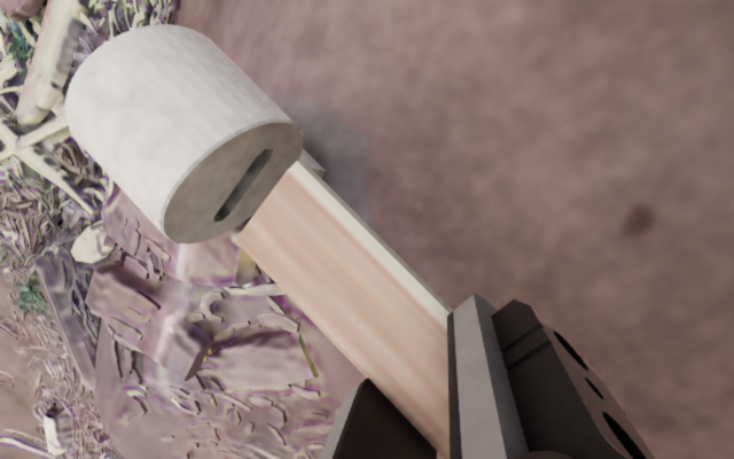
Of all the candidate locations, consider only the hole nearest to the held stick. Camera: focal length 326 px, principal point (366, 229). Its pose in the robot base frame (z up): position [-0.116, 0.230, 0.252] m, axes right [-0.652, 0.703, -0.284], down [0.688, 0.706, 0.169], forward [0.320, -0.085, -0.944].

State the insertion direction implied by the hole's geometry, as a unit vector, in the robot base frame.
[0.00, -1.00, 0.00]
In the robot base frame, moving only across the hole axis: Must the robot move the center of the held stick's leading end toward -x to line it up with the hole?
No
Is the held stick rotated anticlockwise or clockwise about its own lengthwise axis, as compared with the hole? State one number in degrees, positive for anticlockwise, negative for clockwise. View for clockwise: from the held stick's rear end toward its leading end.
1
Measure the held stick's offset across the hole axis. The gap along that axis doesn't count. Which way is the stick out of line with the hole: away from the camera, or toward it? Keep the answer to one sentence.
It is out of line toward the camera.
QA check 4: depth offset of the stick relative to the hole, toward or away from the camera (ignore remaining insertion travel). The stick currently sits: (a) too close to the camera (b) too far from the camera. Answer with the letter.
a
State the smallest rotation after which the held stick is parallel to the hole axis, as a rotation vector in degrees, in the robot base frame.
[1, 0, 0]
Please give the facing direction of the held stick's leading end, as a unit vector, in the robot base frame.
[0.00, -1.00, 0.01]
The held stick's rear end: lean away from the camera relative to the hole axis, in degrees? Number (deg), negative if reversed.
1
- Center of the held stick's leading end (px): (268, 202)
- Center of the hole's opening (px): (242, 187)
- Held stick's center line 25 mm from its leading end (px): (346, 283)
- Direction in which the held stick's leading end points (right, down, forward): [-0.71, -0.71, 0.07]
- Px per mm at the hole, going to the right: 3.9
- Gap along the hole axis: 12.1 mm
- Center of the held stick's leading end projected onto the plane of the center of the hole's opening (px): (231, 165)
